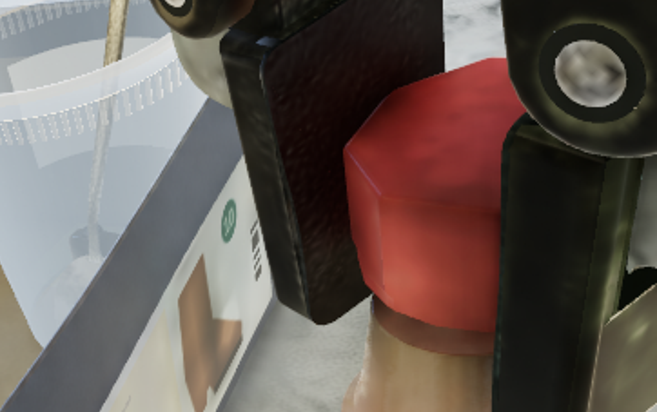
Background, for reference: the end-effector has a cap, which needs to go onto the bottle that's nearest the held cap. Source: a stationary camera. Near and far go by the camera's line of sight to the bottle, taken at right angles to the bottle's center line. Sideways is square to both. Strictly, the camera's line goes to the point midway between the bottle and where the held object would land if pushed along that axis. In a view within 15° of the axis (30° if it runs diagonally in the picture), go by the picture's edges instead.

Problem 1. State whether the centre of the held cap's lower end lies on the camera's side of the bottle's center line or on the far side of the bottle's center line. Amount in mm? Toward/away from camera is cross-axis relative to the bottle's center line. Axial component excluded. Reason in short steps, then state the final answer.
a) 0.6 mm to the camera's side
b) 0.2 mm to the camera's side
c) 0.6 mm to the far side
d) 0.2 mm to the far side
Bottom at (489, 246), bottle at (462, 299)
Gap along the axis ≈ 7.7 mm
Pushed straight on, it lands at (485, 303)
Its miss has a component of 3.6 px towards the camera
Scale that way ≈ 5.93 px/mm
Offset = 3.6 / 5.93 = 0.6 mm
Answer: a
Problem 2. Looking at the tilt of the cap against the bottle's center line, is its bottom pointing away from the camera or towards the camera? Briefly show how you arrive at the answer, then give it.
If it were straight, the cap would be seen about 53° from end-on
It's seen about 49° from end-on
Its upper end leans 53 - 49 = 4° towards the camera, so its bottom points away from the camera
Answer: Away
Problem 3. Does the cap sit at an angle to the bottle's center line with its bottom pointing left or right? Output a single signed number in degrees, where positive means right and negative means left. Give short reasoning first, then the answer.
Bottom at (489, 246)
10 mm back along its center line: (492, 167)
If it were straight, that would be at (495, 162)
The difference has a component of 3.4 px left
At about 12.43 px/mm, that's 3.4 / 12.43 = 0.3 mm
Its upper end leans asin(0.3 / 10) = 2° that way, so its bottom points right
Answer: 2
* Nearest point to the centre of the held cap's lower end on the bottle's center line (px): (465, 242)
